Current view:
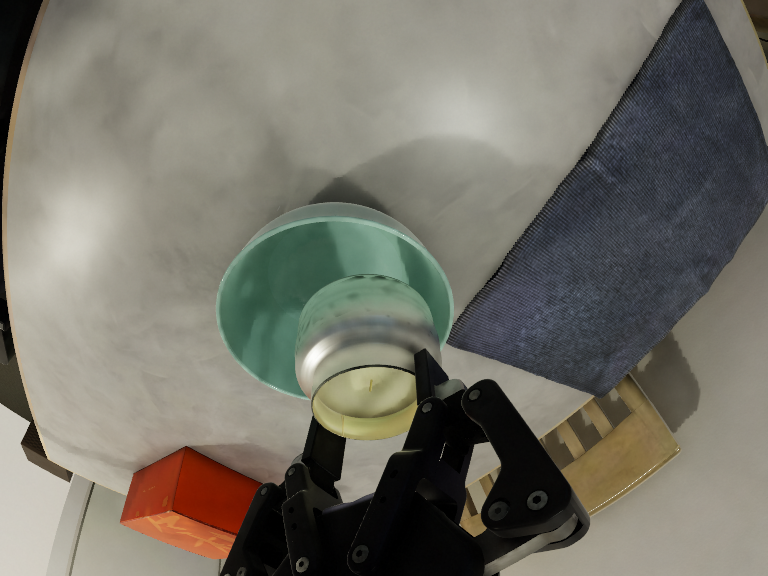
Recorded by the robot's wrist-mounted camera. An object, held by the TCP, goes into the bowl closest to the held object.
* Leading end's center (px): (365, 329)
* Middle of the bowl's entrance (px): (334, 329)
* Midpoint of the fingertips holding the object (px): (377, 388)
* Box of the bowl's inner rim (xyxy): [219, 221, 449, 400]
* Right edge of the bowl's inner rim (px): (449, 322)
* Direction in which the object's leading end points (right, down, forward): [-0.09, -0.54, 0.83]
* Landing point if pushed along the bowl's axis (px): (365, 324)
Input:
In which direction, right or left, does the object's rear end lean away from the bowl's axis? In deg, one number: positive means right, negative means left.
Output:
-1
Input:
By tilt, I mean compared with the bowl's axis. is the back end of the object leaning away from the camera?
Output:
no
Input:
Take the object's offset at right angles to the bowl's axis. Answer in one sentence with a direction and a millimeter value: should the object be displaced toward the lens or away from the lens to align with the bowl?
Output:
It should be displaced 3.2 mm away from the lens.
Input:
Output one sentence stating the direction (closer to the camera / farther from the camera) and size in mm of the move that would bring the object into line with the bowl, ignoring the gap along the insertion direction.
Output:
Move it 3.2 mm farther from the camera.
